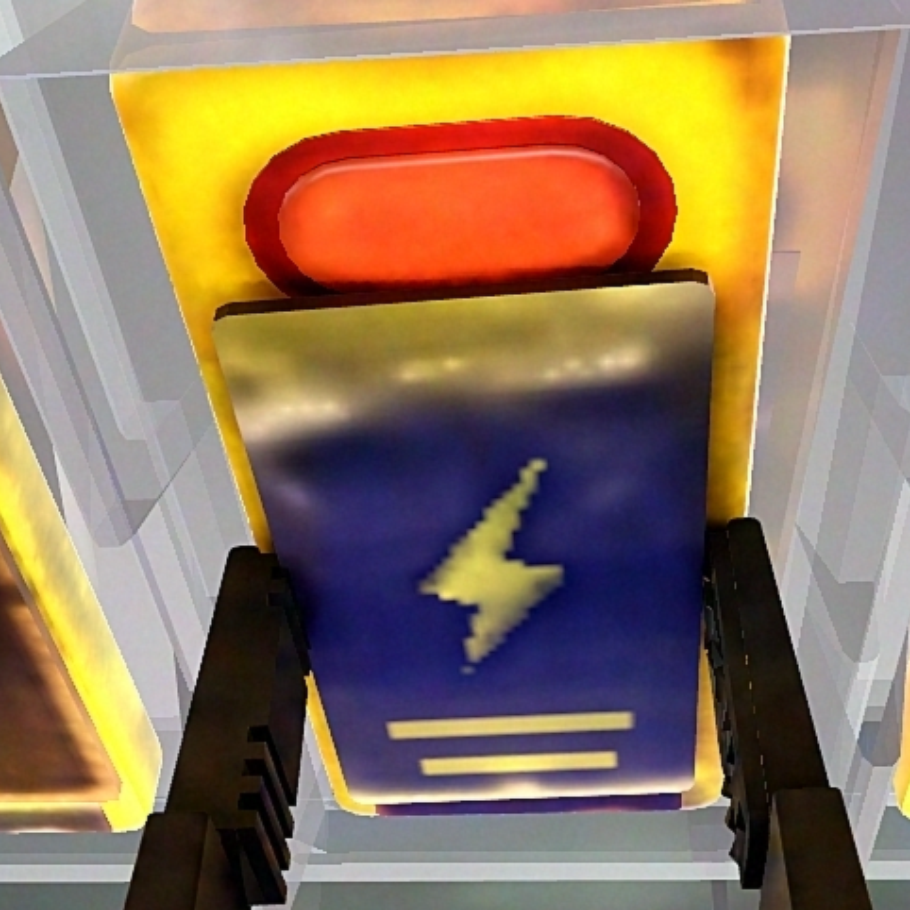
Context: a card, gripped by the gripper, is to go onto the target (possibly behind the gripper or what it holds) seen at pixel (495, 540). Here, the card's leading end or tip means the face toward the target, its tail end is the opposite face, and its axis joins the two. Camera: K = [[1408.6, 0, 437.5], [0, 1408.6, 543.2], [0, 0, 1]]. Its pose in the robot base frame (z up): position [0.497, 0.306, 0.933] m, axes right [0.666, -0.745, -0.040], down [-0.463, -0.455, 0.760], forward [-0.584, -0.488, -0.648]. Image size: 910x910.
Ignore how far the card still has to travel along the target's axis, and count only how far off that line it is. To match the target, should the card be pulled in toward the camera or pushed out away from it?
Pulled in

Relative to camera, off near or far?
Far

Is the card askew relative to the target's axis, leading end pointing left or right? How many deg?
Left, 1°

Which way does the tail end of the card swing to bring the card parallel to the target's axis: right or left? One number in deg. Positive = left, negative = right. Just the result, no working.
1

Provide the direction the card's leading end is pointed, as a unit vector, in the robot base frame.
[-0.03, 0.00, -1.00]

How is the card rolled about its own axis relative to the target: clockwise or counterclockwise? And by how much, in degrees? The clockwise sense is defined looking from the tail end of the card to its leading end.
0°

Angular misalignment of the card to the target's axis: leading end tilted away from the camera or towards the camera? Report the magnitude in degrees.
Away, 1°

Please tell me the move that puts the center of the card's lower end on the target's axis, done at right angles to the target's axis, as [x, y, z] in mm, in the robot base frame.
[3.3, 3.2, 0.0]

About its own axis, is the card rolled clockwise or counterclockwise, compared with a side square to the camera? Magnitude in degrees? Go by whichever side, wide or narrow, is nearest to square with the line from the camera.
Counterclockwise, 5°

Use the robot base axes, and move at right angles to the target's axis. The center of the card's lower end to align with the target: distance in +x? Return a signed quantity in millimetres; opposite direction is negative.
3

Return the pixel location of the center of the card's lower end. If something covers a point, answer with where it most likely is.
[494, 585]

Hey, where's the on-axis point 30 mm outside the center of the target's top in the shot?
[491, 762]

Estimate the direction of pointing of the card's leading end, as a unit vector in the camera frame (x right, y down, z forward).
[0.02, -0.75, 0.67]

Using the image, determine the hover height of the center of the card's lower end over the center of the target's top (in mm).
3 mm

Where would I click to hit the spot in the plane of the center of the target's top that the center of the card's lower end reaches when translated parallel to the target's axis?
[495, 566]
